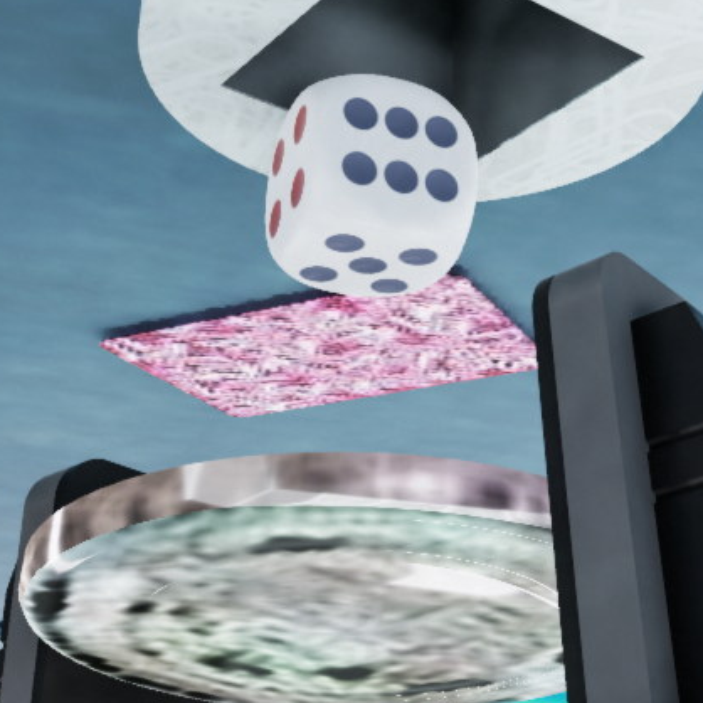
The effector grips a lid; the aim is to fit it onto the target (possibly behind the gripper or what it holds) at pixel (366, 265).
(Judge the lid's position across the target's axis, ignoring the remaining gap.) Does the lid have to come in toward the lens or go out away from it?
in
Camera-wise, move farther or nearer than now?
Nearer
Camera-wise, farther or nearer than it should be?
Farther
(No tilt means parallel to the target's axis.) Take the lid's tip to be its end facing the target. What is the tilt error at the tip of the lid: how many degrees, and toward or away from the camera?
8.1° away from the camera
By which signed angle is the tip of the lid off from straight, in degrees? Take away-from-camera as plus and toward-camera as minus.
+8.1°
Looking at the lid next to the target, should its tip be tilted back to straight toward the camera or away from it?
Its tip should be tilted back toward the camera.
